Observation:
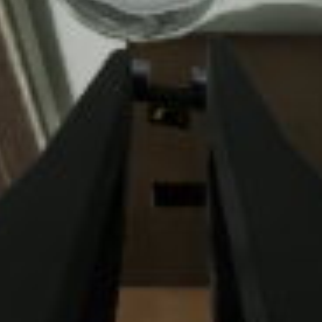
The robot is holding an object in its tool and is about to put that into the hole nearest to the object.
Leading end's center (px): [169, 124]
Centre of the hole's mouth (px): [194, 195]
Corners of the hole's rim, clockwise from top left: [152, 182], [235, 183], [238, 207], [152, 207]
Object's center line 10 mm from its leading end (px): [169, 79]
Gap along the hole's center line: 19.6 mm
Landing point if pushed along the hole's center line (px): [167, 203]
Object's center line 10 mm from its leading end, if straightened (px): [169, 79]
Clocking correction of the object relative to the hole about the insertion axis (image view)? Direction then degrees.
CCW 10.3 deg
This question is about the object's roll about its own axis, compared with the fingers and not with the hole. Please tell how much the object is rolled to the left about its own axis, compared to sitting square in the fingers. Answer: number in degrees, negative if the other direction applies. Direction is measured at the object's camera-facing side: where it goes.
9.1
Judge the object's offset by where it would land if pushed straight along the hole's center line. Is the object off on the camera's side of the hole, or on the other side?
the camera's side
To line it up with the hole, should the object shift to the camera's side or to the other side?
the other side
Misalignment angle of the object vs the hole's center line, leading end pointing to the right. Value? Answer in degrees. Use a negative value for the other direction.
0.4
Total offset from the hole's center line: 5.1 mm
